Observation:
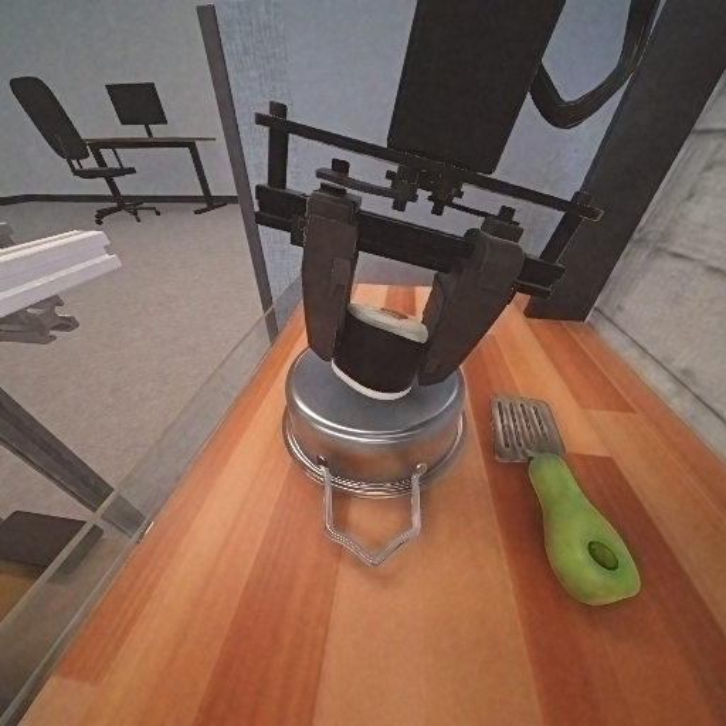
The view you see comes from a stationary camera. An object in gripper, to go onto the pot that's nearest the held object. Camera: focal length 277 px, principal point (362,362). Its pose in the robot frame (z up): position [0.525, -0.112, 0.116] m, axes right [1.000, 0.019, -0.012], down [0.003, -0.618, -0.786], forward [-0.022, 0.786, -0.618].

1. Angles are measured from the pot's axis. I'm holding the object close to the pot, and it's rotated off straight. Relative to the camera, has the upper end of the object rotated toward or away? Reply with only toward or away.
away
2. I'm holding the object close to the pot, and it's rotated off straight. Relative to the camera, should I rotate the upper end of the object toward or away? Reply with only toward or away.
toward
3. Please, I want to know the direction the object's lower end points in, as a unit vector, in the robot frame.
[-0.25, -0.25, -0.94]
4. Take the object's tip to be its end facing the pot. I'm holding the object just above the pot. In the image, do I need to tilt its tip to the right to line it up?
Yes
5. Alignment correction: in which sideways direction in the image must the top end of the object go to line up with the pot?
Left
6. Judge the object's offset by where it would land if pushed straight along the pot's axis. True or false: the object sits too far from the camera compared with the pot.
False
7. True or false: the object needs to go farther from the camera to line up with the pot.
True
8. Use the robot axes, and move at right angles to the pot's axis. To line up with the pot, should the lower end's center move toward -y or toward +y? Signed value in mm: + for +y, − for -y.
16
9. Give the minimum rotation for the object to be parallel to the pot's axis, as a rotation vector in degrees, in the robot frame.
[14, -15, 0]
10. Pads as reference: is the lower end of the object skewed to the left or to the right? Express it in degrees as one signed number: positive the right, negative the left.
-1
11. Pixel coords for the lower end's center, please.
(371,375)
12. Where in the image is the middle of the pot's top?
(374,367)
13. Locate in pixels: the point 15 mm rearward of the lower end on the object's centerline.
(381,342)
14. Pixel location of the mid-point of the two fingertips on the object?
(377,350)
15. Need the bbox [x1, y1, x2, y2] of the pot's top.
[288, 324, 462, 436]
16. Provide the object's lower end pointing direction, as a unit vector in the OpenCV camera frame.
[-0.25, 0.89, 0.39]
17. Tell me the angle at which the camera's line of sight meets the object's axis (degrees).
65 degrees
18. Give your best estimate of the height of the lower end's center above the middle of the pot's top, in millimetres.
9 mm
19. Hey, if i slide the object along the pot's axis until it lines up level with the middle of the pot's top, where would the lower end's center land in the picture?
(371,390)
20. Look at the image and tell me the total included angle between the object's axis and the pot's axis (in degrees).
21 degrees
